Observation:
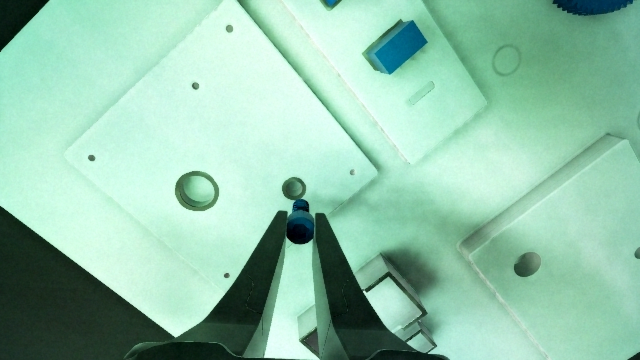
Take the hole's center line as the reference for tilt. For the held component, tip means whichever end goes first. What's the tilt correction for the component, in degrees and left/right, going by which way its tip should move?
4° left

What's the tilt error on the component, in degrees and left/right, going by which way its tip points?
4° right

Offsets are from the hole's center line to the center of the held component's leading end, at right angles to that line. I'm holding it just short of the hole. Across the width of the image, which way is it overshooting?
To the right.

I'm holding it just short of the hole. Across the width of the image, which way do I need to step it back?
To the left.

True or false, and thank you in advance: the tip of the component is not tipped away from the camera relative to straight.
False

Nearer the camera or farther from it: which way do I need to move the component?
Nearer the camera.

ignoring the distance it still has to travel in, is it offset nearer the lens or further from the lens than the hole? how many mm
further from the lens, 2.2 mm

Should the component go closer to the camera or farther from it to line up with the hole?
Closer
